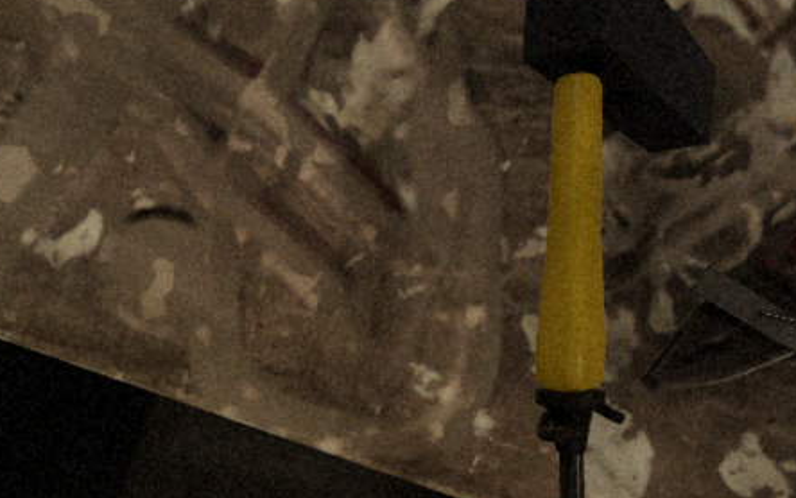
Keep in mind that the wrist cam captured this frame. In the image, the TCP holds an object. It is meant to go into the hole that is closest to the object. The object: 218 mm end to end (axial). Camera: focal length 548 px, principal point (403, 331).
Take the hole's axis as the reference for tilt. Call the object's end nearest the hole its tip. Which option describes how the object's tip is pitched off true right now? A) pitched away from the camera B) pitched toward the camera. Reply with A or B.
B
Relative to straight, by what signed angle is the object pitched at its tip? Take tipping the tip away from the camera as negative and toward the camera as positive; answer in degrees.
+4°
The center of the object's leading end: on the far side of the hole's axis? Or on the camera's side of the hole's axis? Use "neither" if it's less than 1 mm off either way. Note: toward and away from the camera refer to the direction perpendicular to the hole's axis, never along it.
neither
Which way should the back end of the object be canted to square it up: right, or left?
It should be canted left.
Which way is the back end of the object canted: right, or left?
It's canted right.
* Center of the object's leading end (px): (578, 80)
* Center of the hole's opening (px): (579, 66)
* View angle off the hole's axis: 65°
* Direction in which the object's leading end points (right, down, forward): [0.00, -1.00, -0.07]
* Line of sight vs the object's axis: 70°
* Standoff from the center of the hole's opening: 4.1 mm
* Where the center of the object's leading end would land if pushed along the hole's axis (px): (579, 66)
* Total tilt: 5°
